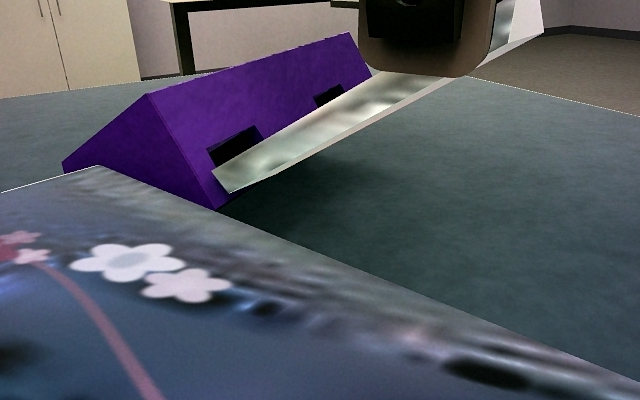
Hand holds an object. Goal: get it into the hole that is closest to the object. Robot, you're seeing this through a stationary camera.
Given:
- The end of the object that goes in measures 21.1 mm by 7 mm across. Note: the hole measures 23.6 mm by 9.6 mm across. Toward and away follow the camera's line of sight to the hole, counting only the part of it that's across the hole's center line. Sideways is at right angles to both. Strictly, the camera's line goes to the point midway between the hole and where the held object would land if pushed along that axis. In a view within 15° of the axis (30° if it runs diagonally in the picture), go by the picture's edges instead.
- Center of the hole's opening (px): (240, 150)
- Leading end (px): (241, 174)
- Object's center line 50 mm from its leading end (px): (395, 88)
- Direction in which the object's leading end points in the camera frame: [-0.74, 0.34, 0.58]
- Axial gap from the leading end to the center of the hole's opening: 1.7 mm
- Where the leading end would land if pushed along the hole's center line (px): (237, 177)
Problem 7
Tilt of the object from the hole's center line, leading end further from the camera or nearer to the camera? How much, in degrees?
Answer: Nearer, 1°
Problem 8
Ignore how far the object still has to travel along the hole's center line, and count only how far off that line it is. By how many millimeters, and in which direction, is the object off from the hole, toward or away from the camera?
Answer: 6.7 mm toward the camera
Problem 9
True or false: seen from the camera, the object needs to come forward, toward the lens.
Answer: False
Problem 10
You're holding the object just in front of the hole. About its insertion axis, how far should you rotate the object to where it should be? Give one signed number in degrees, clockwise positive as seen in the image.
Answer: -7°
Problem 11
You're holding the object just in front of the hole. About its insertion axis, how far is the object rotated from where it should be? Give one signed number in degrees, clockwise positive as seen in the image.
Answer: +7°
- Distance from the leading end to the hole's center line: 8.8 mm
